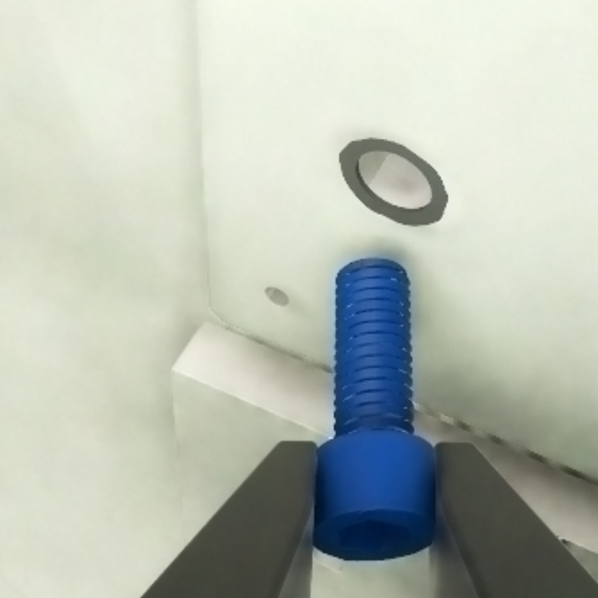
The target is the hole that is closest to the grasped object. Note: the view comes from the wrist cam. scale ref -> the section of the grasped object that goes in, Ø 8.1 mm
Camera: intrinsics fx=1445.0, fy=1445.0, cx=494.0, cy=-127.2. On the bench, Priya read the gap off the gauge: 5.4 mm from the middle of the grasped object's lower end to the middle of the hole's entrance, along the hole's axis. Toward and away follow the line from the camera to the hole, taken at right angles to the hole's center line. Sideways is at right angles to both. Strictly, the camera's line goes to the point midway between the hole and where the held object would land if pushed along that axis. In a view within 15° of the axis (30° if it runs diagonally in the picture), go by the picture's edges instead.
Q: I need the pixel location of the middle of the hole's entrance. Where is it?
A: [393, 182]
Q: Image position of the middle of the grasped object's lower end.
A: [372, 277]
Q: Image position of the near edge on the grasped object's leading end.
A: [384, 258]
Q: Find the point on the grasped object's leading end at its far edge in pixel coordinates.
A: [361, 296]
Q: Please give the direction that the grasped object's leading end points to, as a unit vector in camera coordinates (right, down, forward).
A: [-0.07, -0.70, 0.71]
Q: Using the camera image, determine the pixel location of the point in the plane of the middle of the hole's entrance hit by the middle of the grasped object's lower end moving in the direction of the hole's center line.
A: [393, 242]
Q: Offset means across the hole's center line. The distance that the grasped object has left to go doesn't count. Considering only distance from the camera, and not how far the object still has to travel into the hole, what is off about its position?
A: It is too far from the camera
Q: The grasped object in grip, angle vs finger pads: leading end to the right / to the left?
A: Left
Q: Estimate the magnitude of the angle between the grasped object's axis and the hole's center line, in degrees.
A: 27
